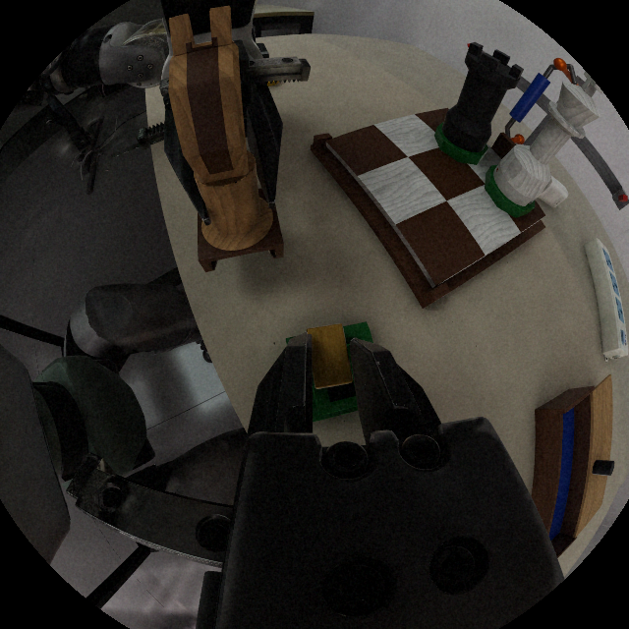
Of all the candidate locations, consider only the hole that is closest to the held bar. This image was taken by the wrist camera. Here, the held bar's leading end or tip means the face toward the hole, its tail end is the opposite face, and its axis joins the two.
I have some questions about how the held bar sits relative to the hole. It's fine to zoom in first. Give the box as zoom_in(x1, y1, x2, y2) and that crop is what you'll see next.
zoom_in(260, 290, 410, 440)
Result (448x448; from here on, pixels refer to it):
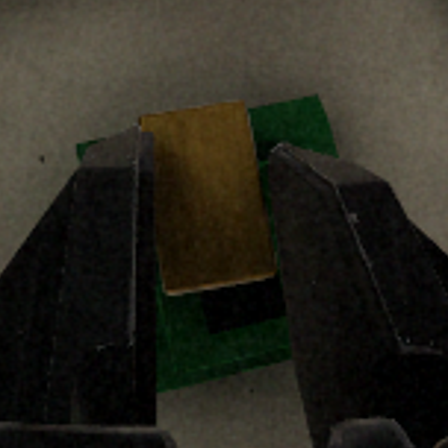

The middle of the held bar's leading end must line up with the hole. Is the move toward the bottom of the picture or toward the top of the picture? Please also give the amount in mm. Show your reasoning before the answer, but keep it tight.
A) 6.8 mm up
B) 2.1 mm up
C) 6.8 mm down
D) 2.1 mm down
Leading end at (201, 207), hole at (244, 250)
Gap along the axis ≈ 1.7 mm
Pushed straight in, it lands at (199, 208)
Its miss has a component of 42.1 px toward the top of the picture
Scale that way ≈ 6.17 px/mm
Offset = 42.1 / 6.17 = 6.8 mm
So: C

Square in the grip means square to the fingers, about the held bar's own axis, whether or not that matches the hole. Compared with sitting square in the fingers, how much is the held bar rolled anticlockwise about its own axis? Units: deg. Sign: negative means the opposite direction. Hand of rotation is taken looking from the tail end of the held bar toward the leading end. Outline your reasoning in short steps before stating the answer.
Across its leading end, its midline runs from (150, 215) to (250, 199)
Square in the fingers, that would run from (150, 207) to (251, 207)
So it's rolled about 9° anticlockwise
So: +9

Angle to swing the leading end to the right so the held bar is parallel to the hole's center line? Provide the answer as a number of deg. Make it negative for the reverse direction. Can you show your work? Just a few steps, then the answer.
Leading end at (201, 207)
10 mm back along its center line: (205, 197)
If it were straight, that would be at (211, 201)
The difference has a component of 6.5 px to the left
At about 6.82 px/mm, that's 6.5 / 6.82 = 1.0 mm
Its tail end leans asin(1.0 / 10) = 6° that way, so its leading end points to the right
So: -6

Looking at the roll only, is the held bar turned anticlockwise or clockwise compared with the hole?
Clockwise

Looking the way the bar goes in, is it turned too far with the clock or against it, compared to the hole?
With it
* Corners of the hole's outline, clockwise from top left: (172, 179), (276, 157), (315, 318), (211, 346)
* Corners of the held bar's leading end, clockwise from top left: (138, 137), (235, 122), (265, 279), (164, 296)
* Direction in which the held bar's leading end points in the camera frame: [-0.01, 0.32, 0.95]
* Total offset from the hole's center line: 10.0 mm
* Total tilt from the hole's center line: 6°
